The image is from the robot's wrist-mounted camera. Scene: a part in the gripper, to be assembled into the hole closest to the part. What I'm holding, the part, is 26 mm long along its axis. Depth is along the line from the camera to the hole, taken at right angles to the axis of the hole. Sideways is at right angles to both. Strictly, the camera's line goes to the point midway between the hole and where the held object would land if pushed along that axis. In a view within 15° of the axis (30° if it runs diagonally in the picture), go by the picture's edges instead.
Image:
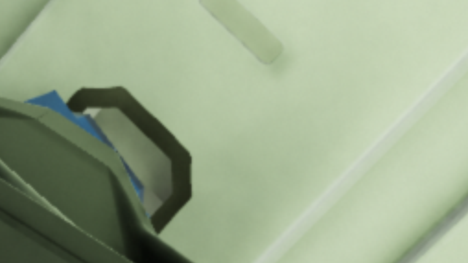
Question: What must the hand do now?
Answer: Move the part 2 mm to the far side. Then guide it straight in.
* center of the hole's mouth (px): (123, 157)
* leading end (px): (96, 167)
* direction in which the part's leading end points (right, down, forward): [0.39, -0.18, 0.90]

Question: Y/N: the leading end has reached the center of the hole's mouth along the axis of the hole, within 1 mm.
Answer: no
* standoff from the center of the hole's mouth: 16 mm
